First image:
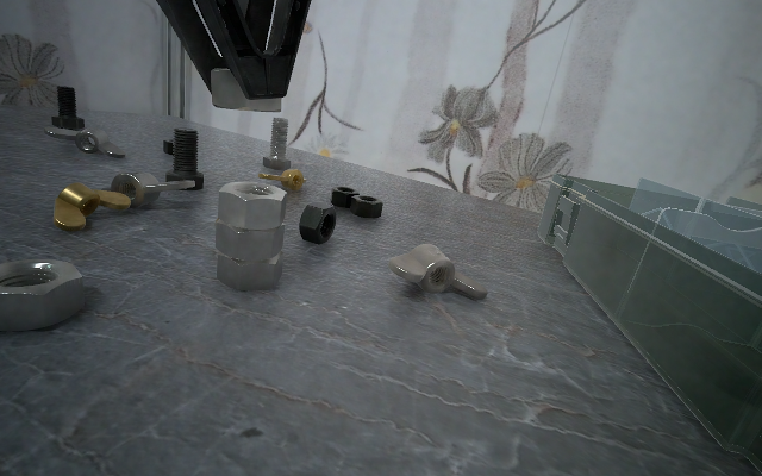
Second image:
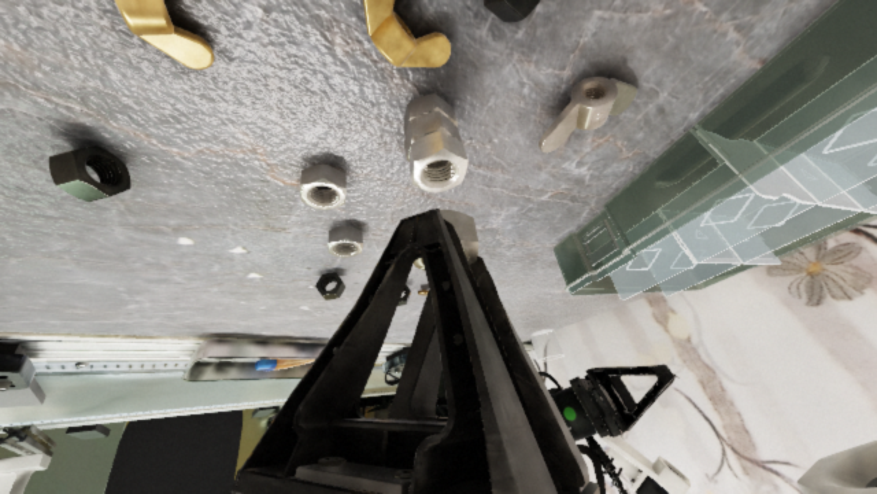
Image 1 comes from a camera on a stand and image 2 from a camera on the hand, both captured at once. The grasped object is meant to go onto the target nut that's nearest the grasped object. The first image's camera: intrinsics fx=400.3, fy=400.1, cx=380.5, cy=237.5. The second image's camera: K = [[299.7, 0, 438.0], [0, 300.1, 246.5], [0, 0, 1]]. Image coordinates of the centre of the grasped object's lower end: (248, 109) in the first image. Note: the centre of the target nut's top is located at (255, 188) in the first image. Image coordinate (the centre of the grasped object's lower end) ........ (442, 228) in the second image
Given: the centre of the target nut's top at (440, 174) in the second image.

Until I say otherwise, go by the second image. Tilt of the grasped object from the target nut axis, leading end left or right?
right
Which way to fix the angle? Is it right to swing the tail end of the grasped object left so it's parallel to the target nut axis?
no
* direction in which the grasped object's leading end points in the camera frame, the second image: [-0.09, -0.85, 0.53]
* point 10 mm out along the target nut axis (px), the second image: (444, 191)
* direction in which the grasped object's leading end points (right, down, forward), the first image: [-0.08, 0.95, 0.31]
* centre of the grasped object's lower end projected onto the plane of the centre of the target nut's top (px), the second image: (430, 173)
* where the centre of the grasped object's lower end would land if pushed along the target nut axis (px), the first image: (243, 186)
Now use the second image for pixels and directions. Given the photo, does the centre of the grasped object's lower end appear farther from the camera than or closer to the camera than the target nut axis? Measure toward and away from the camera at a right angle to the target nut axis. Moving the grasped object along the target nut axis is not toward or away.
closer
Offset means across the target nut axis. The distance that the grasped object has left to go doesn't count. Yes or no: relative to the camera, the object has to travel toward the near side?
No
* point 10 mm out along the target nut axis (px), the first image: (256, 163)
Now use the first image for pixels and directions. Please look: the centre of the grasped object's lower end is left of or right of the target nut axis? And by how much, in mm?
4.3 mm left
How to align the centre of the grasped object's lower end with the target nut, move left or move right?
right
